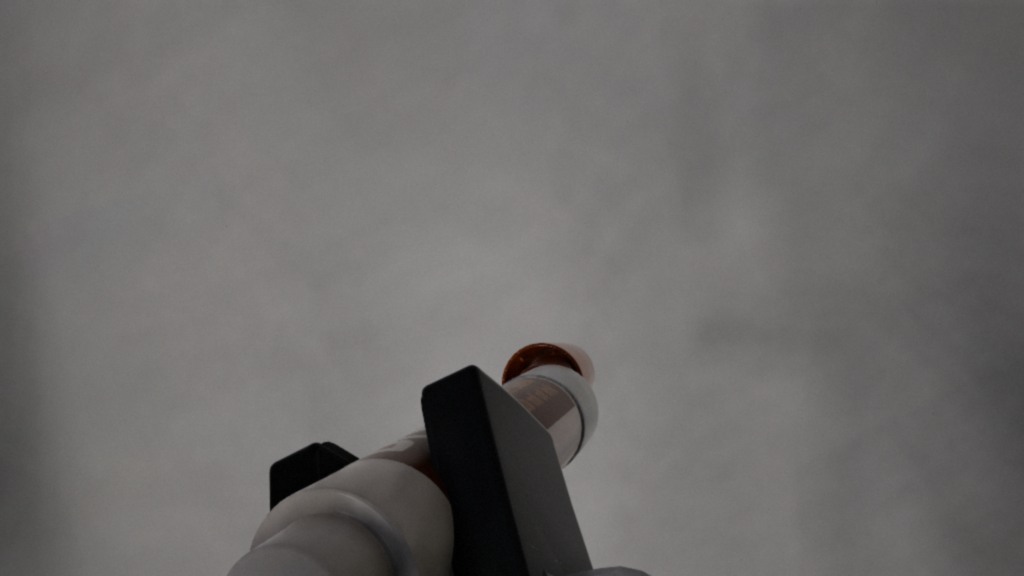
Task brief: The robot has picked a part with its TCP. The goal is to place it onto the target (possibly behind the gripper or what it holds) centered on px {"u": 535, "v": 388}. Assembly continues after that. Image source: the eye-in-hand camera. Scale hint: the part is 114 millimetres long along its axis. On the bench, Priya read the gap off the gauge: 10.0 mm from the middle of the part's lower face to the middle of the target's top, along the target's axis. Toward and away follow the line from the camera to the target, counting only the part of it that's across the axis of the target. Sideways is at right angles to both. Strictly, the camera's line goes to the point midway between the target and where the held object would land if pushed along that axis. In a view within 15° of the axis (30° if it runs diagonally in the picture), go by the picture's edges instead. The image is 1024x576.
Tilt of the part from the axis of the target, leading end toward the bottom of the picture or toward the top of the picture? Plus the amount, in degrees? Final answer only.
1° up
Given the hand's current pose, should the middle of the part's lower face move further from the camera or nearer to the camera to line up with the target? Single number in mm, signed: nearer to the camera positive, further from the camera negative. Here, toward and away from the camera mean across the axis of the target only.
-3.5
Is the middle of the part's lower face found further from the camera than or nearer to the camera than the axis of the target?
Nearer
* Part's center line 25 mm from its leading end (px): (520, 435)
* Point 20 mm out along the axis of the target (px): (509, 402)
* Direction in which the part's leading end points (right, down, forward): [0.26, -0.03, 0.97]
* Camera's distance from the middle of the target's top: 17.7 cm
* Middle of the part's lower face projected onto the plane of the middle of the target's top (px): (563, 403)
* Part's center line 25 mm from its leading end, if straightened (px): (519, 433)
